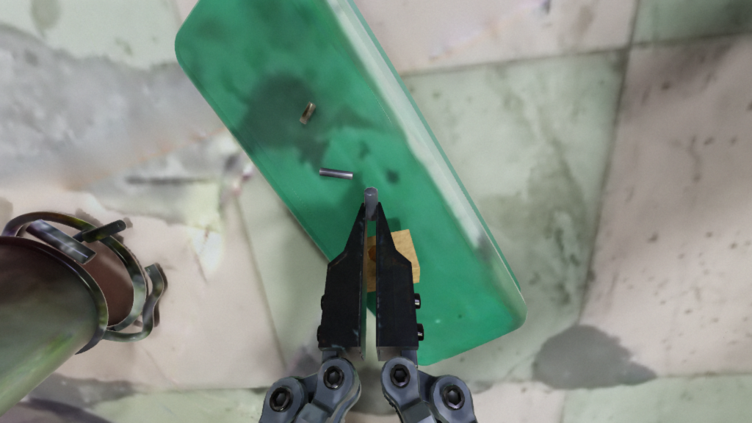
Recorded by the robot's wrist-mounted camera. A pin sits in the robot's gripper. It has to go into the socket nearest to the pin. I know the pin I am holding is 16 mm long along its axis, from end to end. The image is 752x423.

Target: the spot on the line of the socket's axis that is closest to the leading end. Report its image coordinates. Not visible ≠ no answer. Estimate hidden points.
(372, 221)

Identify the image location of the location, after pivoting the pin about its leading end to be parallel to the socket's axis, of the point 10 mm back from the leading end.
(369, 202)

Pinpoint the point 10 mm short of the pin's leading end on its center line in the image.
(371, 200)

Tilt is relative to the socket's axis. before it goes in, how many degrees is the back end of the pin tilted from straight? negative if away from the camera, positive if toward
-5°

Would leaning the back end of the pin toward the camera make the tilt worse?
No

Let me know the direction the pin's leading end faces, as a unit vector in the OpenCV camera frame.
[0.02, 0.68, 0.73]

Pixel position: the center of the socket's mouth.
(378, 253)

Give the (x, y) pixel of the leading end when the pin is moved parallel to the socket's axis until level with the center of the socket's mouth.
(378, 248)

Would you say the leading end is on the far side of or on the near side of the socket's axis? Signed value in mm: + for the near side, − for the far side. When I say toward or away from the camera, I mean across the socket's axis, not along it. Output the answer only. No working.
-3

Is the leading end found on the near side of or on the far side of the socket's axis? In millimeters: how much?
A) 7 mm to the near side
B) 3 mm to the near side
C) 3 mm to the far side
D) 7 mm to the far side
C

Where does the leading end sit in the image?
(372, 216)

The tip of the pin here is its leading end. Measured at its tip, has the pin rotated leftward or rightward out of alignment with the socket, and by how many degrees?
Leftward, 5°

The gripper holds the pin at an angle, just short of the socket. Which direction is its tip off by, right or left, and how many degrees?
Left, 5 degrees
